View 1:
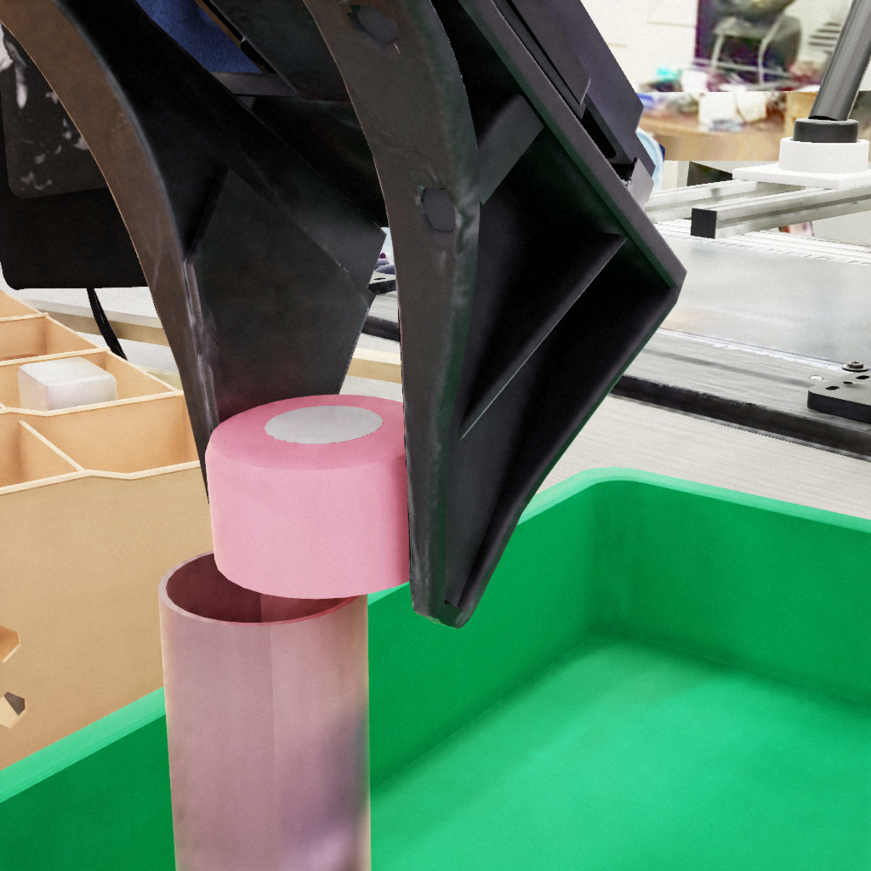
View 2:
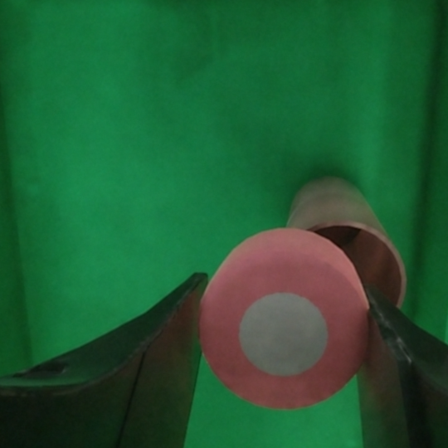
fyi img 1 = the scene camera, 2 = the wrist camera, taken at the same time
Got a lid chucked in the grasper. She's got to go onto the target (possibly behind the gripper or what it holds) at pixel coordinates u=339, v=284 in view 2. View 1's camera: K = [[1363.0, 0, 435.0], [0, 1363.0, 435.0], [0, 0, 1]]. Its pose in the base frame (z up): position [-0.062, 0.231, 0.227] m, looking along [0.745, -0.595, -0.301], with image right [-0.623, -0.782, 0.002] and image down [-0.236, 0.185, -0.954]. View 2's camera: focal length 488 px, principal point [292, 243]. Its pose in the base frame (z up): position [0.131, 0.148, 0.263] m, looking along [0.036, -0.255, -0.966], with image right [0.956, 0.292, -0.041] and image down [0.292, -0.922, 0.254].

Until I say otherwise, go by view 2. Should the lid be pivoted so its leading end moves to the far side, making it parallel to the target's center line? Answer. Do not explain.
No
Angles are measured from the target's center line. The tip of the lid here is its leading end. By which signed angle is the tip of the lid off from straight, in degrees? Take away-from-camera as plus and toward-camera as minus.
+3°
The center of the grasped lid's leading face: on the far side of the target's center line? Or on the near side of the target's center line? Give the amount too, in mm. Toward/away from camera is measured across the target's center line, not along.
1.6 mm to the far side
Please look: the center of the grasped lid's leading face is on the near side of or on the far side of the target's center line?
Far side
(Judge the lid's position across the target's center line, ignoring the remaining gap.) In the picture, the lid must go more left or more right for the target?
More right
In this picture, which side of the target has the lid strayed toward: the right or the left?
It has strayed toward the left.
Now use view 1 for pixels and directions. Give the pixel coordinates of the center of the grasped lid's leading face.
[331, 547]
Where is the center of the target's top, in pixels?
[263, 581]
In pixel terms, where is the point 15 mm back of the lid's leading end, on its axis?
[326, 474]
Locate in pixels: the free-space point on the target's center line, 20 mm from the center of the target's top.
[260, 486]
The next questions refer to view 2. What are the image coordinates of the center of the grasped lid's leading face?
[287, 301]
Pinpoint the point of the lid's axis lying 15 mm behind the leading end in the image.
[285, 320]
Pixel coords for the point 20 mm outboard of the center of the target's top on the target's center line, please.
[343, 309]
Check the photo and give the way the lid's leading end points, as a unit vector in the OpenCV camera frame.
[0.03, -0.21, 0.98]
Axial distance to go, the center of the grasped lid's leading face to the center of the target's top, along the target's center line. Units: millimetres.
10.3 mm
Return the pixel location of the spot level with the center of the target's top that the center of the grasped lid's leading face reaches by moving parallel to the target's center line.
[289, 289]
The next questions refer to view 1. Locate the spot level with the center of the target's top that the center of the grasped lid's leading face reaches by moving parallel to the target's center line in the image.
[332, 597]
